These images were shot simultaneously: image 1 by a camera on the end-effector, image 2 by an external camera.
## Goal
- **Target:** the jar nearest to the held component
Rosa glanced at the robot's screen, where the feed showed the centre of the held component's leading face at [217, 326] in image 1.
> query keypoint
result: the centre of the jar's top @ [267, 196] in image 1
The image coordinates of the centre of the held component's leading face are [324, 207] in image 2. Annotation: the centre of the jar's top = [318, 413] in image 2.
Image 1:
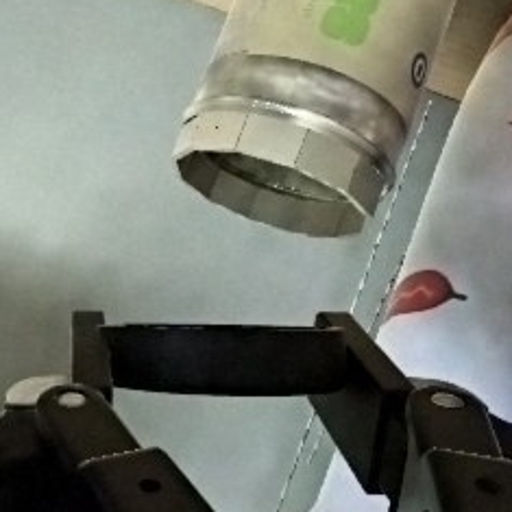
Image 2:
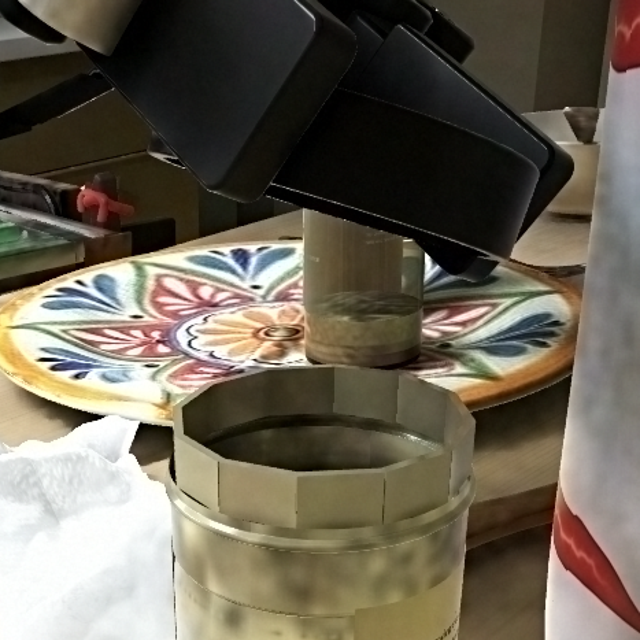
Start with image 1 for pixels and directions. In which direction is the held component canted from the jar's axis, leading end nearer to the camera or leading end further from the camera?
nearer
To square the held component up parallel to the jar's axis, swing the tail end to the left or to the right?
left
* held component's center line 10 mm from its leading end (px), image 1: [217, 374]
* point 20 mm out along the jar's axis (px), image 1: [234, 282]
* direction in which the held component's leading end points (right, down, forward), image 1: [0.01, -1.00, 0.07]
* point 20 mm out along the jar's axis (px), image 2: [321, 279]
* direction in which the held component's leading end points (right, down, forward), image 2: [-0.28, 0.92, 0.28]
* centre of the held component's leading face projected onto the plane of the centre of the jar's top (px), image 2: [319, 413]
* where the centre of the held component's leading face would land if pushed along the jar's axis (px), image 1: [266, 196]
